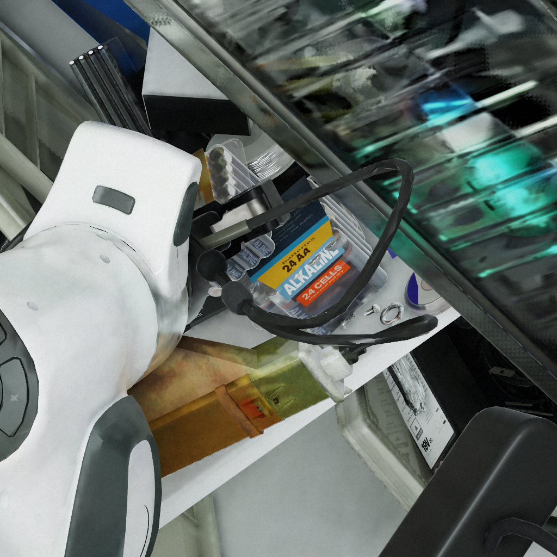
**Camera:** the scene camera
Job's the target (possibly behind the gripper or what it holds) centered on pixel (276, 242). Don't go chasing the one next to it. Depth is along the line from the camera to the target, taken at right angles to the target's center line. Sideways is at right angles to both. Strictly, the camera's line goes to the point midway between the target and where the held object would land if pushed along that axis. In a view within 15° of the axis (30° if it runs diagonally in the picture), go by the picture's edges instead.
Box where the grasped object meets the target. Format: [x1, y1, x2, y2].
[100, 90, 370, 360]
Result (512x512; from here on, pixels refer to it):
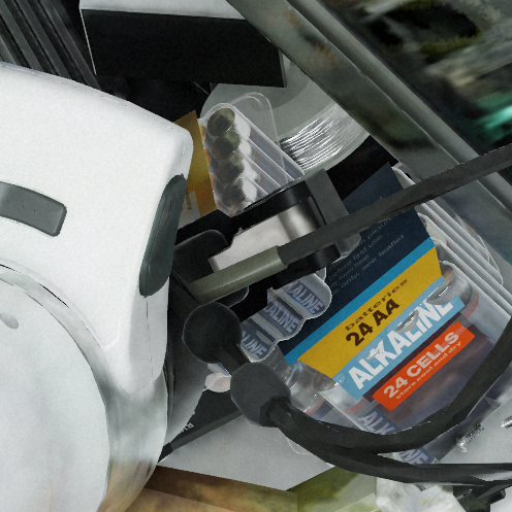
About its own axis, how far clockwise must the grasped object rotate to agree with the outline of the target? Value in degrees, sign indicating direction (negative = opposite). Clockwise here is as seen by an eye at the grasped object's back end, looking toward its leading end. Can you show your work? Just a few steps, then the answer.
Across its leading end, its midline runs from [175, 318] to [321, 240]
Matched to the target, that would run from [181, 334] to [314, 224]
So it's rolled about 15° clockwise
So: -15
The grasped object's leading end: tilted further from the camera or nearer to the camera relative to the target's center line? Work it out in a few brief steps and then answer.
Leading end at [247, 279]
30 mm back along its center line: [195, 234]
If it were straight, that would be at [186, 226]
The difference has a component of 10.1 px nearer to the camera
At about 1.78 px/mm, that's 10.1 / 1.78 = 5.7 mm
Its back end leans asin(5.7 / 30) = 11° that way, so its leading end points further from the camera
So: further
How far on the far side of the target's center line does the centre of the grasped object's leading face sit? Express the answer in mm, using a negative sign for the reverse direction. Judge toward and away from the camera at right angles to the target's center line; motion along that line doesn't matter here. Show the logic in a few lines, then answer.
Leading end at [247, 279], target at [335, 289]
Gap along the axis ≈ 23.9 mm
Pushed straight on, it lands at [295, 321]
Its miss has a component of 8.9 px further from the camera
Scale that way ≈ 1.83 px/mm
Offset = 8.9 / 1.83 = 4.9 mm
So: 4.9
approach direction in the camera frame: [0.61, 0.53, 0.58]
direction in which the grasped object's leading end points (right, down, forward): [0.52, 0.45, 0.73]
